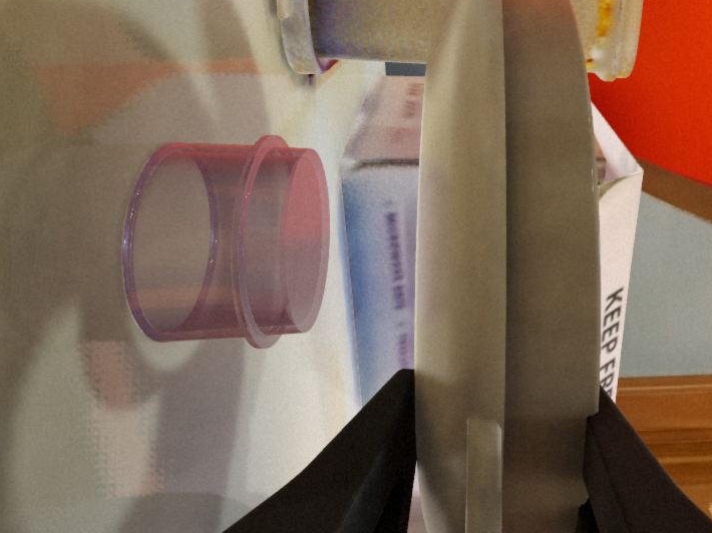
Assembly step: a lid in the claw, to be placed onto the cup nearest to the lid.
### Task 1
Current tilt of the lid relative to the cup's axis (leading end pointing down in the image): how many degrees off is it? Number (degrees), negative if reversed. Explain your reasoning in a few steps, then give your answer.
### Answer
Leading end at (431,255)
20 mm back along its center line: (518,255)
If it were straight, that would be at (518,254)
The difference has a component of 1.0 px down in the image
At about 4.38 px/mm, that's 1.0 / 4.38 = 0.2 mm
Its tail end leans asin(0.2 / 20) = 1° that way, so its leading end points up in the image
Final answer: -1
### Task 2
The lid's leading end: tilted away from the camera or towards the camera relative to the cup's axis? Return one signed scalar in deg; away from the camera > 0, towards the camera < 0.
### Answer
0
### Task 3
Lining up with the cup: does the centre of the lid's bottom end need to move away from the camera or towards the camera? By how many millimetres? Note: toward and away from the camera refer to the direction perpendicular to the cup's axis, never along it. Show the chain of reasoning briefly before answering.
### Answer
Leading end at (431,255), cup at (310,238)
Gap along the axis ≈ 26.3 mm
Pushed straight on, it lands at (313,256)
Its miss has a component of 3.8 px away from the camera
Scale that way ≈ 1.07 px/mm
Offset = 3.8 / 1.07 = 3.6 mm
Final answer: towards, 3.6 mm
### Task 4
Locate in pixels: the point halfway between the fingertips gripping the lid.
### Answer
(496,402)
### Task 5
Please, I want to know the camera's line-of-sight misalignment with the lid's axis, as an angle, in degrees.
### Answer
87°
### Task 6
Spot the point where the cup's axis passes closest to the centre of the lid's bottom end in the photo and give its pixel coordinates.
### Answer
(430,237)
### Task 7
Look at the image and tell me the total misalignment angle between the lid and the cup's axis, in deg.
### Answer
1°
